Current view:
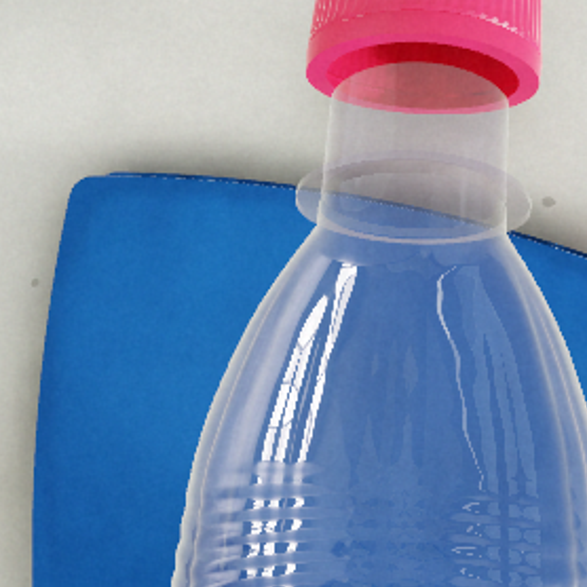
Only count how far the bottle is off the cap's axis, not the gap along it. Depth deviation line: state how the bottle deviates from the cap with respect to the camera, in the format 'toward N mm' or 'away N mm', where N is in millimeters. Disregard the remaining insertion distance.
away 4.8 mm

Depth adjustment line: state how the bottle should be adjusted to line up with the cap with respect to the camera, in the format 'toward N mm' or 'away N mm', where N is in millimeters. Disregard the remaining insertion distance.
toward 4.8 mm

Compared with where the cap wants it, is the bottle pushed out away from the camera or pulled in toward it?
Pushed out

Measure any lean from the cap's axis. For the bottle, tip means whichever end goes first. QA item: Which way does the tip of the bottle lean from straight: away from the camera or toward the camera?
The tip leans 10.7° away from the camera.

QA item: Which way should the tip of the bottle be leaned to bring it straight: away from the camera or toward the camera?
The tip should be leaned 10.7° toward the camera.

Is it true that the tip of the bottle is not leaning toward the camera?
Yes
